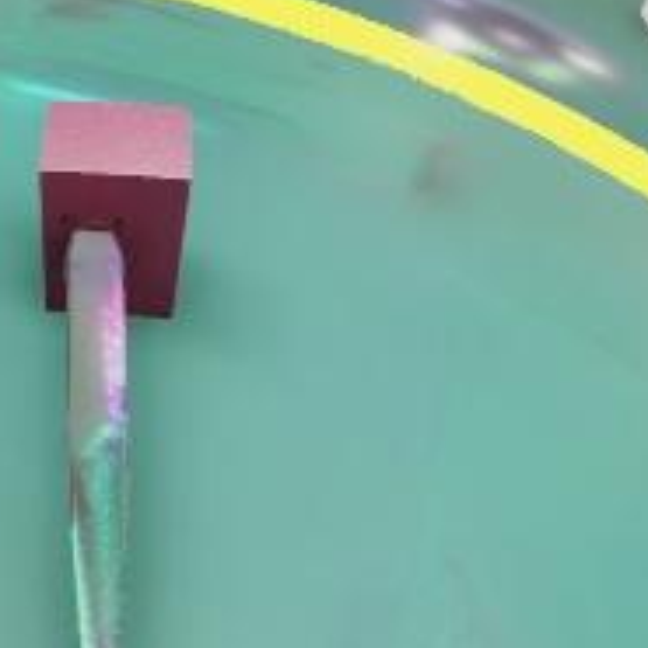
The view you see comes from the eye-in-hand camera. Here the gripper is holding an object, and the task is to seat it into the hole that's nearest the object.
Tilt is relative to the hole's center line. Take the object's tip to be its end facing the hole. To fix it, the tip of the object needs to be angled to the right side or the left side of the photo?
It needs to be angled to the right side.
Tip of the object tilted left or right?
Left
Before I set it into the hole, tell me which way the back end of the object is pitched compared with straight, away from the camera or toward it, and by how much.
Away from the camera by 4°
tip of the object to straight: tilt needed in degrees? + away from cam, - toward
+4°
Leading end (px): (93, 233)
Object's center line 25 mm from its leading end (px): (95, 315)
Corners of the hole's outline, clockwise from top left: (60, 214), (122, 217), (121, 228), (60, 225)
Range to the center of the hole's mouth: 20.3 cm
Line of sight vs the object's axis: 47°
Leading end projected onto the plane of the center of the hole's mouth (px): (94, 227)
